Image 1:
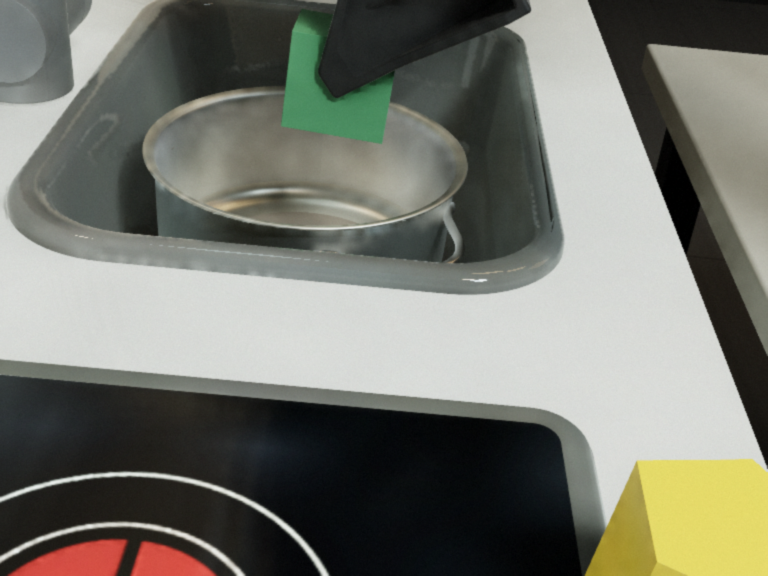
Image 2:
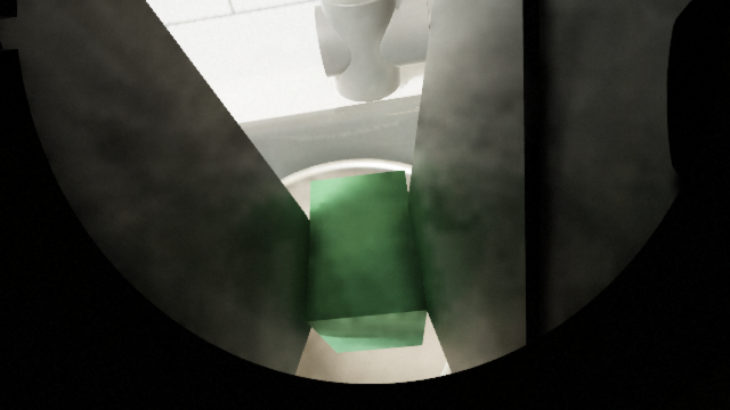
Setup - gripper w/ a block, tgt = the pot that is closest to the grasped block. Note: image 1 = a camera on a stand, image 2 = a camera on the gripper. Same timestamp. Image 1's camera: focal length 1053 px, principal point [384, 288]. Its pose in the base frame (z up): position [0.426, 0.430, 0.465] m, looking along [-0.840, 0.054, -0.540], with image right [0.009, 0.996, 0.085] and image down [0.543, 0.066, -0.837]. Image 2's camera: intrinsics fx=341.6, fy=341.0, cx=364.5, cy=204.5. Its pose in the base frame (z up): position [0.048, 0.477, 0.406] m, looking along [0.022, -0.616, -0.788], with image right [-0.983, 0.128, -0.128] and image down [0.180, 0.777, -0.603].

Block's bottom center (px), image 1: [335, 121]
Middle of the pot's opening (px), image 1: [307, 147]
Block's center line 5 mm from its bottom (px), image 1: [336, 109]
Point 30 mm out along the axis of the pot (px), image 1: [311, 72]
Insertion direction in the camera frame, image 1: [-0.08, 0.84, 0.54]
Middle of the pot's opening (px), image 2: [344, 276]
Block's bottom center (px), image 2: [374, 288]
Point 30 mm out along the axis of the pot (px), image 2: [326, 232]
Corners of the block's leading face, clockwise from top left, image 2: [334, 241], [406, 233], [422, 345], [336, 353]
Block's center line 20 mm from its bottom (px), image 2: [368, 264]
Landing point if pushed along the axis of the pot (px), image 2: [376, 296]
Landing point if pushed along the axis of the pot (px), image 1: [334, 137]
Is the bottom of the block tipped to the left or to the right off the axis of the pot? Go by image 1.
Left
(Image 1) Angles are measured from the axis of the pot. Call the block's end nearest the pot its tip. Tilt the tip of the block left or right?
Right
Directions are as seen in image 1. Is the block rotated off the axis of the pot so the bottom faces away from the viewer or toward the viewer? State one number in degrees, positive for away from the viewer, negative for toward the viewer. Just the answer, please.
0
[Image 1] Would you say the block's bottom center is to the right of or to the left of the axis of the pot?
Right
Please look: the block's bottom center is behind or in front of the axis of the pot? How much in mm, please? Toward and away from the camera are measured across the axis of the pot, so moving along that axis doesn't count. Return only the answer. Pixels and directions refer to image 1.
10 mm behind
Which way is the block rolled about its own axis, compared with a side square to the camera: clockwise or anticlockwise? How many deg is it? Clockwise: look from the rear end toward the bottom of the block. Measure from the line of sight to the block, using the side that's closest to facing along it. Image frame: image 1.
3° clockwise
